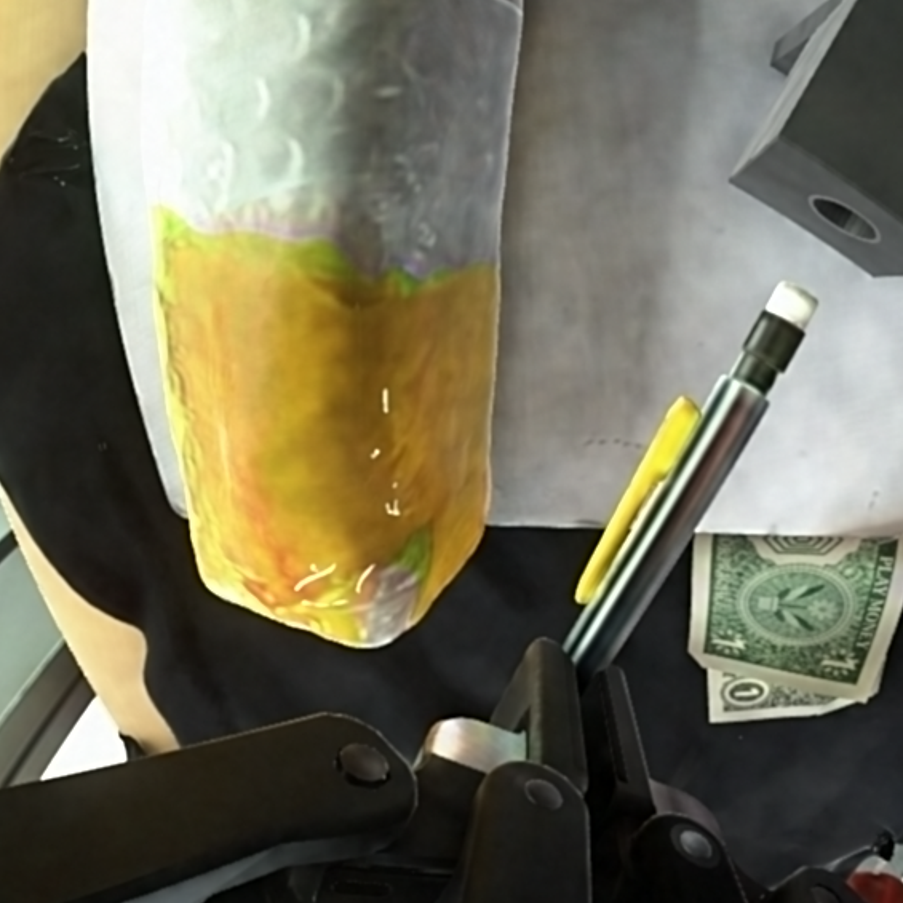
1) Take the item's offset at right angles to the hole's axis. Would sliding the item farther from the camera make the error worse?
Yes
